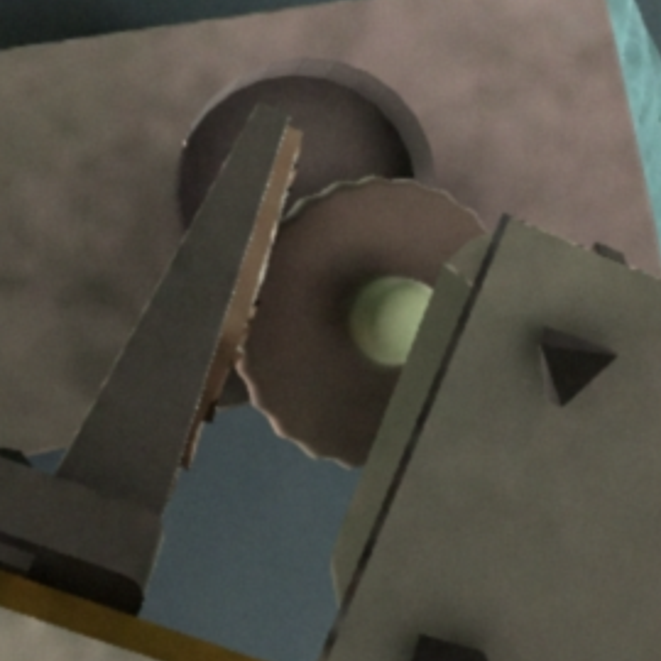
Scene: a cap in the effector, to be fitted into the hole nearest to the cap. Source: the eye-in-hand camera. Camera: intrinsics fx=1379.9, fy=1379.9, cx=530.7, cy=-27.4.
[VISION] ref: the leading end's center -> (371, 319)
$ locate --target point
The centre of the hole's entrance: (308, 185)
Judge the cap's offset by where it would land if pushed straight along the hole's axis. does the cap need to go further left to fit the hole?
yes
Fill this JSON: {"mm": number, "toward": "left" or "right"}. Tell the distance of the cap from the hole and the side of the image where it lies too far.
{"mm": 7, "toward": "right"}
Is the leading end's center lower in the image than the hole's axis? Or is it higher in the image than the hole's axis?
lower
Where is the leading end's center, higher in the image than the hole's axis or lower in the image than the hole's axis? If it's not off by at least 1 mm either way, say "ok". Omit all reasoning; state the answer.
lower
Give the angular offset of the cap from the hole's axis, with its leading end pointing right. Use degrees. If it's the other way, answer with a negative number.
0
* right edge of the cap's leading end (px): (506, 319)
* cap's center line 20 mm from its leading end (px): (402, 320)
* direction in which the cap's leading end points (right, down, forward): [-0.28, 0.23, 0.93]
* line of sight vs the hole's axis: 9°
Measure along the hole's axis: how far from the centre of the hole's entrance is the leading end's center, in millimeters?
Unclear when looking along the axis: about 0 to 19 mm. A look from the side would settle it.
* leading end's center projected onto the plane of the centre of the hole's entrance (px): (353, 319)
